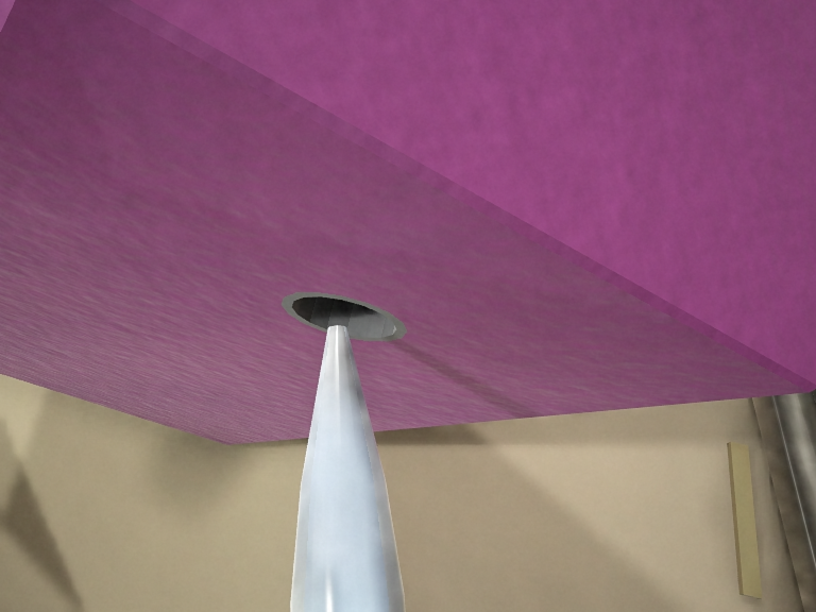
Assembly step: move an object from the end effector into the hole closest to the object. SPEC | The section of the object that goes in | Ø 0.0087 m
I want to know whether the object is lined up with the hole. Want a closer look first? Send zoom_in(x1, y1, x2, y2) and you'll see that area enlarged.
zoom_in(40, 140, 470, 570)
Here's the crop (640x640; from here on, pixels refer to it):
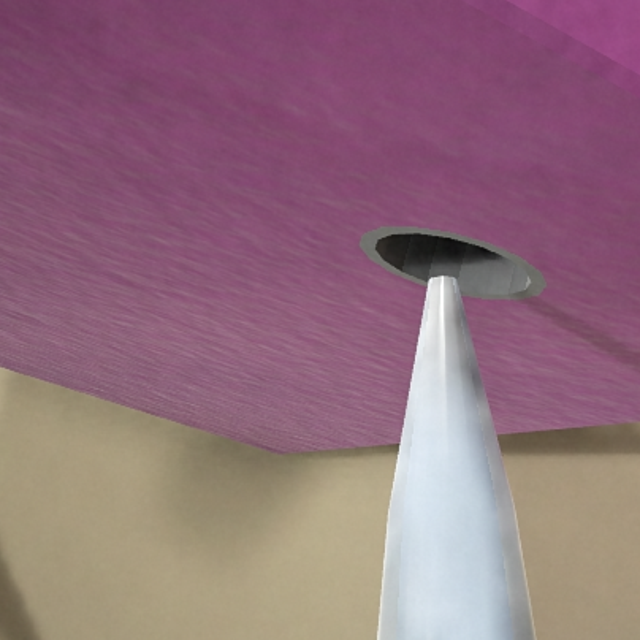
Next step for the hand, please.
Swing the object's back end 15.8° to the left, pivoting on its leading end. Move the object 2.1 mm further from the camera. Then push it straight in.
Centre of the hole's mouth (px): (452, 265)
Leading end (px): (442, 280)
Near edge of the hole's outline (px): (459, 240)
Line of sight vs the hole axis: 72.1°
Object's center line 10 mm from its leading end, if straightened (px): (399, 449)
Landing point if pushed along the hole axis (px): (449, 253)
